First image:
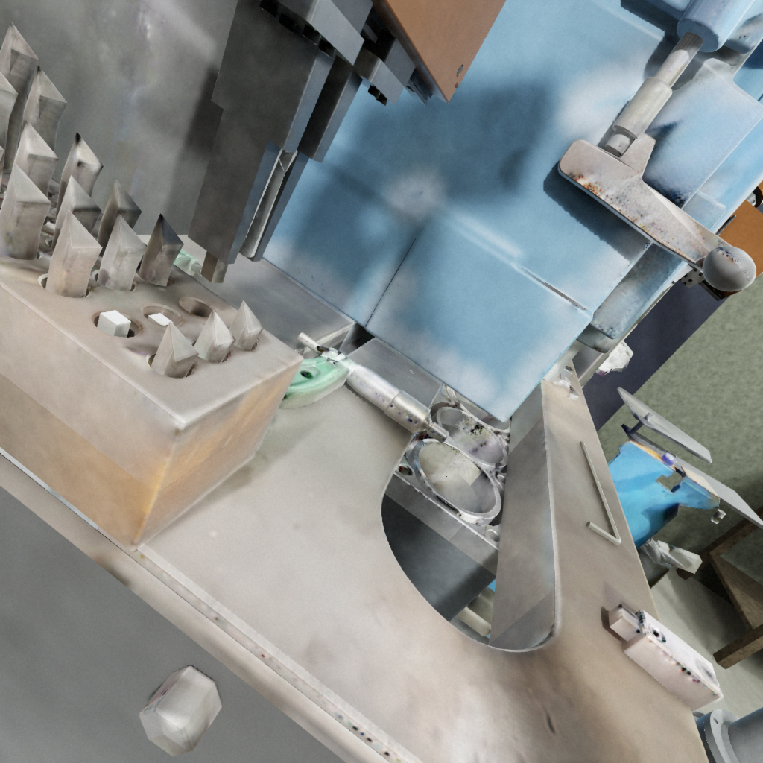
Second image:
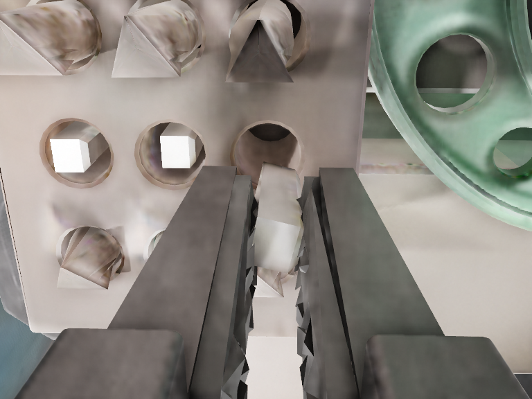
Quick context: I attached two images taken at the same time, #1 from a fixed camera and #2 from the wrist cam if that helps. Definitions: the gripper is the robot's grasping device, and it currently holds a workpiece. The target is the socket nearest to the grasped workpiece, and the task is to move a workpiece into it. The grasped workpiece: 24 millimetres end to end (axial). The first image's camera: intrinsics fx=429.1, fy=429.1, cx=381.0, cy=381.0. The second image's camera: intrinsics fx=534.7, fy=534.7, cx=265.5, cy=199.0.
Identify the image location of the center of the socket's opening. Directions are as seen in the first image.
[198, 307]
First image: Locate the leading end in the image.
[212, 278]
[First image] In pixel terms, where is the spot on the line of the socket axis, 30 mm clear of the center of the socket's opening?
[225, 231]
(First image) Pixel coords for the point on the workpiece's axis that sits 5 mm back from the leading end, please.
[216, 265]
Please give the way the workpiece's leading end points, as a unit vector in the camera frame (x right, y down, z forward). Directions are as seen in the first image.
[-0.43, 0.80, 0.42]
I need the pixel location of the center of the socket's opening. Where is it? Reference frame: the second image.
[267, 156]
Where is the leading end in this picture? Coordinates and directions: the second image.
[277, 184]
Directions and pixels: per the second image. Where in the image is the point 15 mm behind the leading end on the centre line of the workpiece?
[277, 219]
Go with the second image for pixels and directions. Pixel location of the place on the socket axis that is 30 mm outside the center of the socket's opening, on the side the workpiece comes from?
[262, 233]
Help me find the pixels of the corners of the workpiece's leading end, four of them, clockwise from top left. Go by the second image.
[263, 161], [301, 170], [291, 206], [254, 197]
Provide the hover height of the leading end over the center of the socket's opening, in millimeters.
12.0
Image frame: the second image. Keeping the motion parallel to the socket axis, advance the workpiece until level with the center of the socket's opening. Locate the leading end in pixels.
[278, 159]
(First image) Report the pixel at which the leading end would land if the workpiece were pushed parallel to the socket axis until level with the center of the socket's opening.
[202, 306]
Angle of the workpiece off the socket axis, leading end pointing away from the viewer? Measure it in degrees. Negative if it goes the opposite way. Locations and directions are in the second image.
+4
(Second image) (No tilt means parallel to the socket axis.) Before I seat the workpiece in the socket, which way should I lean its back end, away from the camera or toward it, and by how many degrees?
Away from the camera, by 4 degrees.
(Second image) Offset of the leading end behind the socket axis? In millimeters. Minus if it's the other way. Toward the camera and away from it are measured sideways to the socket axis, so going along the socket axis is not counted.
+0.4
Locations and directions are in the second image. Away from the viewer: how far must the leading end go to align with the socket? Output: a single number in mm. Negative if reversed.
-0.4
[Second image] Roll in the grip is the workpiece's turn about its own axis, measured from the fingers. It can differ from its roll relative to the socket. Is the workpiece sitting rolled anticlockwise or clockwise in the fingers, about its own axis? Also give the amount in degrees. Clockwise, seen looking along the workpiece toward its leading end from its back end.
14 degrees clockwise
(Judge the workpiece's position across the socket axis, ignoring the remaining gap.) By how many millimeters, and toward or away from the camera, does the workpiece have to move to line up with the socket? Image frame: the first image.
1.3 mm toward the camera.
